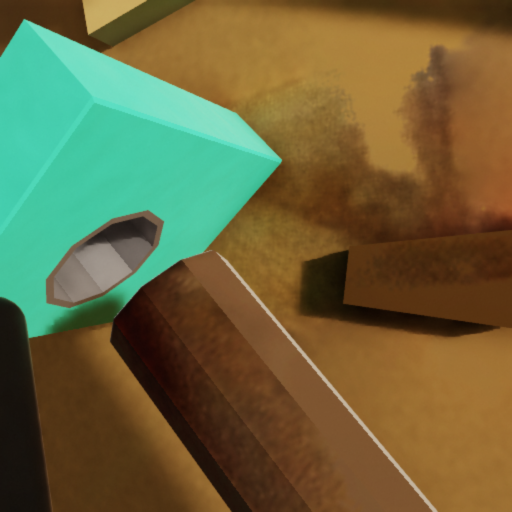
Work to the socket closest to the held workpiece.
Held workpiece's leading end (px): [168, 297]
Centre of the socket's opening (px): [107, 260]
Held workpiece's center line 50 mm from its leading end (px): [294, 459]
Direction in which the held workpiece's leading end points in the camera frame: [-0.62, -0.72, 0.30]
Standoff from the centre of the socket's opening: 28 mm
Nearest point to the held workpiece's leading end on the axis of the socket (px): [163, 331]
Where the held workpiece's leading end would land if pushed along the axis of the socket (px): [105, 220]
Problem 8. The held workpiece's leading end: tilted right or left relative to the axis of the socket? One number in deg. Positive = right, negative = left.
1
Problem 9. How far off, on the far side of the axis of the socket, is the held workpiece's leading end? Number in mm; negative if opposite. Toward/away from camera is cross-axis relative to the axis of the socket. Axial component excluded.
-21
